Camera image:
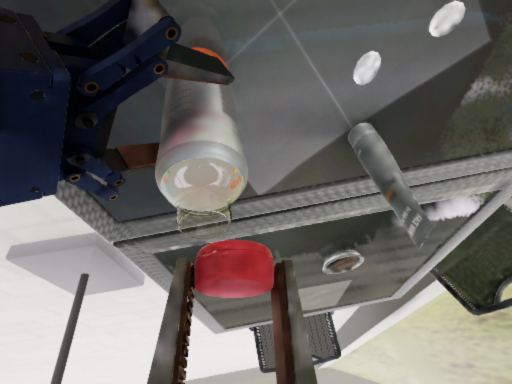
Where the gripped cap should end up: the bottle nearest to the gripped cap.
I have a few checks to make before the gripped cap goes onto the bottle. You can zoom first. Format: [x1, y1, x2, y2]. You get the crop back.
[150, 170, 320, 340]
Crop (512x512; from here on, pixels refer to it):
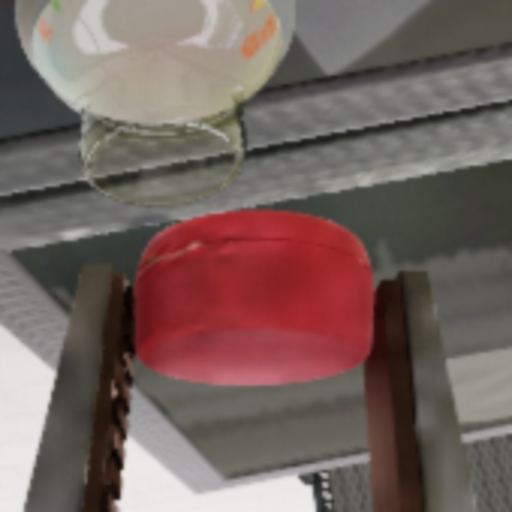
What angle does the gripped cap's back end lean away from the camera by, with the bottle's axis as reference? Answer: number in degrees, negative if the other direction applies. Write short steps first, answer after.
If it were straight, the gripped cap would be seen about 64° from end-on
It's seen about 69° from end-on
Its back end leans 69 - 64 = 5° away from the camera, so its leading end points toward the camera
Answer: 5
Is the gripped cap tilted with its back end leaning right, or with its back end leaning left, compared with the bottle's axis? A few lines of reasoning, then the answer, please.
Leading end at [256, 251]
10 mm back along its center line: [255, 310]
If it were straight, that would be at [262, 308]
The difference has a component of 7.1 px left
At about 6.17 px/mm, that's 7.1 / 6.17 = 1.2 mm
Its back end leans asin(1.2 / 10) = 7° that way, so its leading end points right
Answer: left
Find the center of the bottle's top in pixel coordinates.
[165, 166]
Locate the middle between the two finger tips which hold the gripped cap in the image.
[255, 297]
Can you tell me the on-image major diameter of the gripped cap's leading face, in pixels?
220 px
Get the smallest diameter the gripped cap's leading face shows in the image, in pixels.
83 px
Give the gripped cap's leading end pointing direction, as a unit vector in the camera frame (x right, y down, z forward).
[-0.03, -0.82, 0.57]
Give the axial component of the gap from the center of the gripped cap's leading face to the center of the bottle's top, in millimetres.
21.3 mm
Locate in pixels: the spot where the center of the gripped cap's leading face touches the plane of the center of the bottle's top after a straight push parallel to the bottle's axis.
[244, 148]
